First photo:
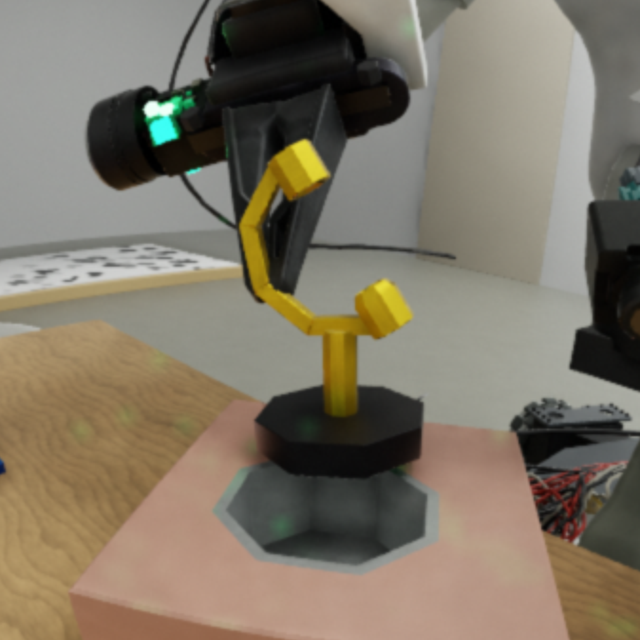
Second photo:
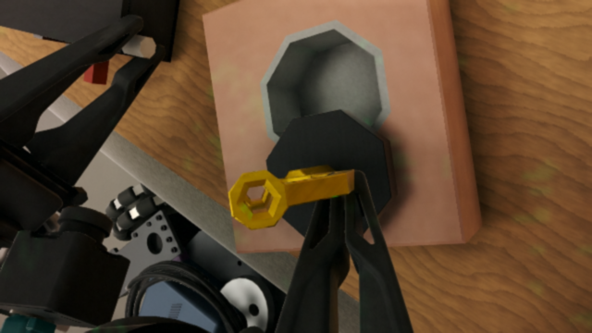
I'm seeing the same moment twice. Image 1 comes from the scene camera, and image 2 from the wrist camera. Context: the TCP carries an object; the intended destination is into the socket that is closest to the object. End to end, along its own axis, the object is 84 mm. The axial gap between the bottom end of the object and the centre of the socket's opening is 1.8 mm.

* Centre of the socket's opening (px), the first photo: (330, 503)
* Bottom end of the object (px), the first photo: (342, 443)
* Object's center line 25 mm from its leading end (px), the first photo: (340, 359)
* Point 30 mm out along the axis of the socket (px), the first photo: (335, 386)
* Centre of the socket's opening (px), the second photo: (320, 96)
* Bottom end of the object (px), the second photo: (334, 175)
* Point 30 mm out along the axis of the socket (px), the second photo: (278, 91)
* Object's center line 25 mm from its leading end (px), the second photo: (307, 181)
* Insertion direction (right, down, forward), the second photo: [0.51, -0.07, 0.86]
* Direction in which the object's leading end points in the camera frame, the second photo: [0.43, -0.07, 0.90]
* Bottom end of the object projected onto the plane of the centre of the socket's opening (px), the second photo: (336, 175)
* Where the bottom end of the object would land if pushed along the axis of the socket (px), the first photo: (341, 448)

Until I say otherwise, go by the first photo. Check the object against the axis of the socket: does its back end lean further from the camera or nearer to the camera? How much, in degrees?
1 deg further

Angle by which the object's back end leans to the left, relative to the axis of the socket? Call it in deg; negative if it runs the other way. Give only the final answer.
5

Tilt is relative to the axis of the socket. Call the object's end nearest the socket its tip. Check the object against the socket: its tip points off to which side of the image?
Right

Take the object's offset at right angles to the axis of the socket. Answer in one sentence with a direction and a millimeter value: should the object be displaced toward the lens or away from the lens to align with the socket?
It should be displaced 30.5 mm toward the lens.
